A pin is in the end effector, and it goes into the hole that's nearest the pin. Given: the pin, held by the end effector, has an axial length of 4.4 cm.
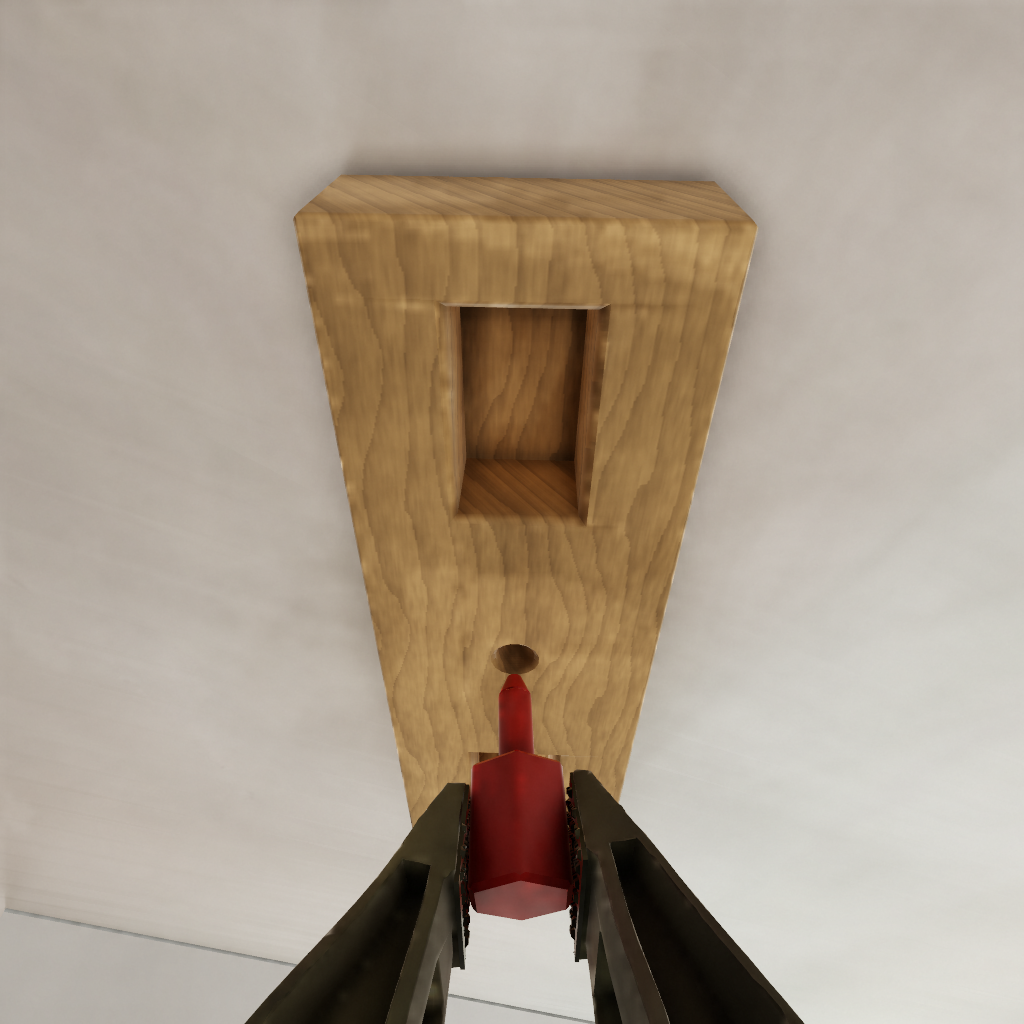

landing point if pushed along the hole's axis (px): (515, 651)
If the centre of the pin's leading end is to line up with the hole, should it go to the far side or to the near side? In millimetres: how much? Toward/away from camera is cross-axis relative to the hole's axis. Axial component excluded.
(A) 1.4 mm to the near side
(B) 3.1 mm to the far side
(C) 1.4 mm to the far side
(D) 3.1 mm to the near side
B
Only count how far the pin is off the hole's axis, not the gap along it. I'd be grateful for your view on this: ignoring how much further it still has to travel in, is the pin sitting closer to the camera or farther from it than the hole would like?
closer
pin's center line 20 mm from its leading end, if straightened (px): (511, 763)
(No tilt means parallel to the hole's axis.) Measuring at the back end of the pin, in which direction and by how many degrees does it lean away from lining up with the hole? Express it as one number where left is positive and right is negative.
-3°
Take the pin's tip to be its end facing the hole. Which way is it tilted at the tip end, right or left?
left
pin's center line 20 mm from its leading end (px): (516, 763)
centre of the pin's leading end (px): (514, 677)
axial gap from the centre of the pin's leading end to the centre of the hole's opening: 7.1 mm
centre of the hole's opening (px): (514, 659)
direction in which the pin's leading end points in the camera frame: [-0.02, -0.63, 0.77]
